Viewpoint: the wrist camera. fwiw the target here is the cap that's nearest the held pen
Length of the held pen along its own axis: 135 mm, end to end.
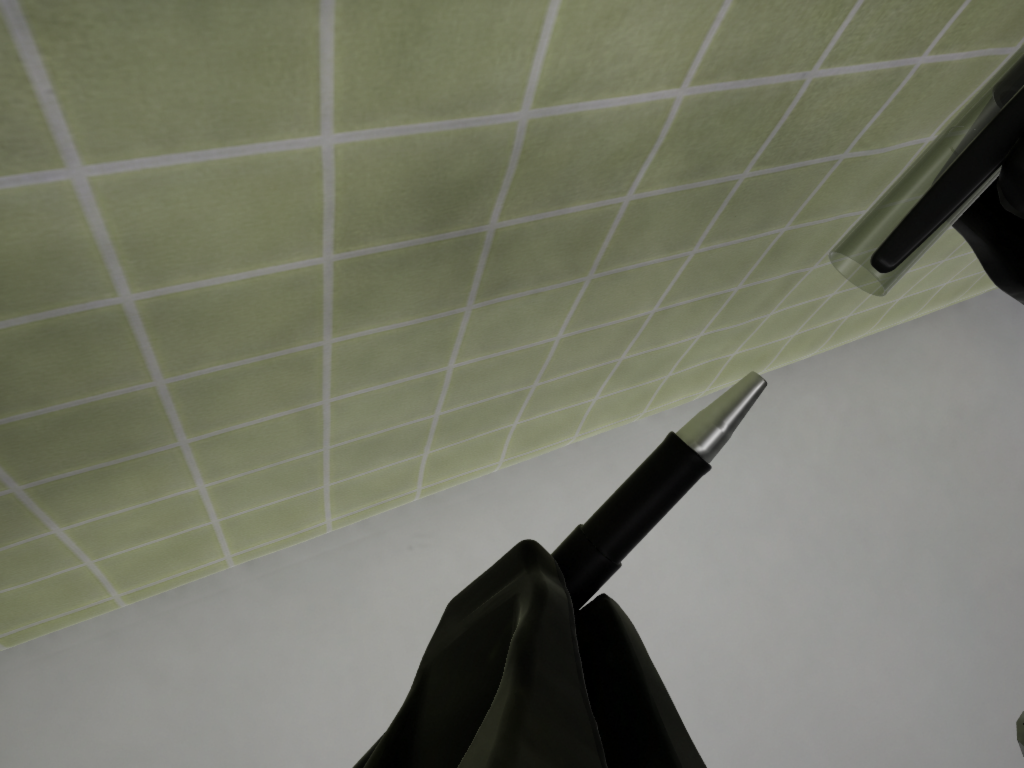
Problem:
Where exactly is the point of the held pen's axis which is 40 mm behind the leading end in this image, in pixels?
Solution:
[586, 559]
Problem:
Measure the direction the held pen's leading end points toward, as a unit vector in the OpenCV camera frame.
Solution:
[0.67, -0.74, -0.11]
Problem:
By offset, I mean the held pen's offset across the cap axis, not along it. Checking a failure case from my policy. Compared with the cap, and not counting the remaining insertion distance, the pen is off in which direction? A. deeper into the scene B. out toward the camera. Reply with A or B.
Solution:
A
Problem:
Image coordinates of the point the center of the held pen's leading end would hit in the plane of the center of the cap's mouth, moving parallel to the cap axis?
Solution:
[846, 285]
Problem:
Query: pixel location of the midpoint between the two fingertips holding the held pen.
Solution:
[542, 606]
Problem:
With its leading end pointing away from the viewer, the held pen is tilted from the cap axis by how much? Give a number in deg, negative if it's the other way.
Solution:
0.3
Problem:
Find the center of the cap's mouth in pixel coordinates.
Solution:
[856, 274]
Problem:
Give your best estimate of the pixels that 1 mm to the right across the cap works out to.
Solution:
7.3
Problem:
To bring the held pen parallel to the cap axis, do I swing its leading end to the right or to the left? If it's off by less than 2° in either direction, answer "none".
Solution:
none
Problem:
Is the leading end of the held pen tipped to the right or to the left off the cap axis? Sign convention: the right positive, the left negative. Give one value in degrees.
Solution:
0.5
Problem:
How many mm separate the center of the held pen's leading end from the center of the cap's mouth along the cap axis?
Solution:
18.8 mm
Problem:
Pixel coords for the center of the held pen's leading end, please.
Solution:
[760, 377]
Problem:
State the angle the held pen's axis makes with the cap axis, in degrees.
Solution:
0.5°
